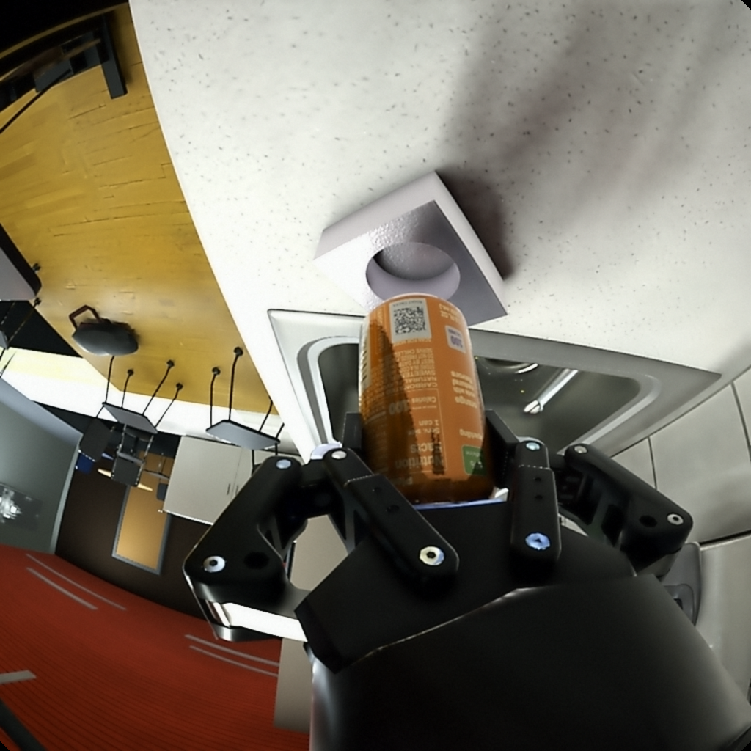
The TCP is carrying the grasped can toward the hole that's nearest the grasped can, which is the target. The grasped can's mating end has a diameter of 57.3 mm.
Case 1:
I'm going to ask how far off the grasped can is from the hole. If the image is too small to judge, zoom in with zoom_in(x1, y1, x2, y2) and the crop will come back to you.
zoom_in(200, 200, 610, 610)
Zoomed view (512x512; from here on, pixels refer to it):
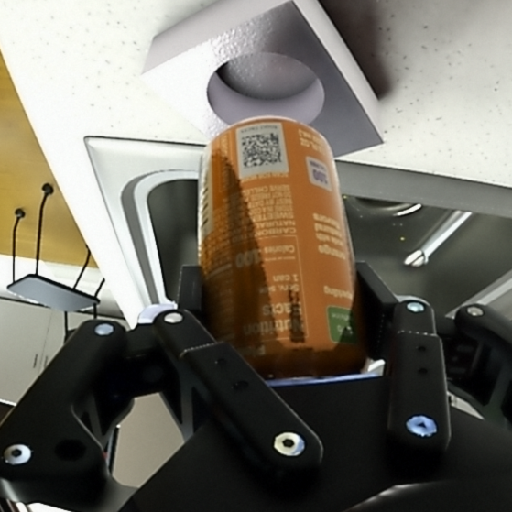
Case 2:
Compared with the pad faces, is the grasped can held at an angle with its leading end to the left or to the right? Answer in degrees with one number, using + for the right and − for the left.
0
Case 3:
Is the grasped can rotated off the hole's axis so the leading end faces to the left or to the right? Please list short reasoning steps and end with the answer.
Leading end at x=264, y=152
50 mm back along its center line: x=275, y=255
If it were straight, that would be at x=257, y=257
The difference has a component of 17.9 px to the right
At about 2.66 px/mm, that's 17.9 / 2.66 = 6.7 mm
Its tail end leans asin(6.7 / 50) = 8° that way, so its leading end points to the left
So: Left
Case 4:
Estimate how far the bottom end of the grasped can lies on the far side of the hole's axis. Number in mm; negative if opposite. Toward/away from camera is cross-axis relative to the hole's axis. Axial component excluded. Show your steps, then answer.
Leading end at x=264, y=152, hole at x=264, y=97
Gap along the axis ≈ 45.3 mm
Pushed straight in, it lands at x=268, y=80
Its miss has a component of 17.0 px nearer to the camera
Scale that way ≈ 1.4 px/mm
Offset = 17.0 / 1.4 = 12.1 mm
So: -12.1
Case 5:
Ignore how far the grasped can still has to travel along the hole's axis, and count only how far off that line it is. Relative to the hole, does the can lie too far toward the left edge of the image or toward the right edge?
It lies too far toward the right edge.
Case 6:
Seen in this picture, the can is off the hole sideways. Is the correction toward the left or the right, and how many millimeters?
Toward the left, 1.3 mm
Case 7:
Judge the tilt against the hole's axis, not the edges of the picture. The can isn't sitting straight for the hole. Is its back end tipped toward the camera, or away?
Toward
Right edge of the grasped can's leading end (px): x=317, y=150
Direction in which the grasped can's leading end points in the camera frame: [-0.03, -0.85, 0.53]
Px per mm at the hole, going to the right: 1.9
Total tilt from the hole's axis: 8°
